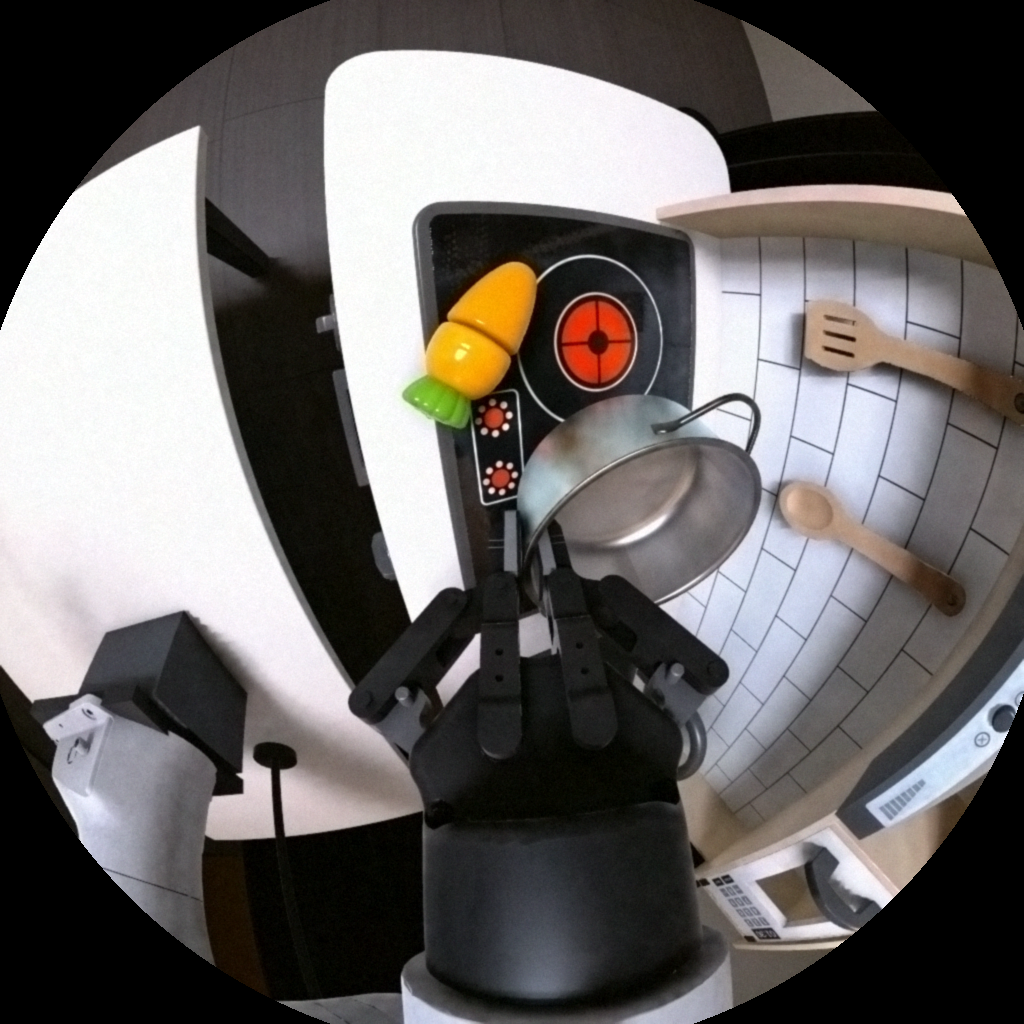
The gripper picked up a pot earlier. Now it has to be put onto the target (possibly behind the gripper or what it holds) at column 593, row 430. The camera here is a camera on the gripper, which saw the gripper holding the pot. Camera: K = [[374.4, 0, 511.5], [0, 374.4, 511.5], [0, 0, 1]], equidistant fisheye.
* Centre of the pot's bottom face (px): (613, 478)
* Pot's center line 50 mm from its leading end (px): (651, 548)
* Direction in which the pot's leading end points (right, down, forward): [-0.17, -0.69, 0.70]
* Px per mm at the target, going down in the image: 1.6
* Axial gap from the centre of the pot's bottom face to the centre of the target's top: 42 mm
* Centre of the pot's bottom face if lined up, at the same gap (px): (637, 451)
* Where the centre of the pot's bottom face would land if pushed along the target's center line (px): (572, 454)
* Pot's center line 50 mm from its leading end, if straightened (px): (679, 520)
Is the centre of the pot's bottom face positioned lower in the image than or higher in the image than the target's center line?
Lower
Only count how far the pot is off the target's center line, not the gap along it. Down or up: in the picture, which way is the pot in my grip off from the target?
down
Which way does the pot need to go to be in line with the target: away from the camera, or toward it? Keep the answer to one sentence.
It needs to go away from the camera.
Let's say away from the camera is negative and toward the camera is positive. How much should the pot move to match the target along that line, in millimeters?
-6 mm
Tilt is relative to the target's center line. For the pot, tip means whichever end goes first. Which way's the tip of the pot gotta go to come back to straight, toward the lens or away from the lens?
Toward
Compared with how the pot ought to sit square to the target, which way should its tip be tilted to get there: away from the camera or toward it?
Toward it
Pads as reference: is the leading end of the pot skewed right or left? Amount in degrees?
Left, 7°
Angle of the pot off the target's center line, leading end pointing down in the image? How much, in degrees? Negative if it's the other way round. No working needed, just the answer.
-20
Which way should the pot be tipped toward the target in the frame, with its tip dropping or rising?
dropping
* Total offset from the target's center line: 20 mm
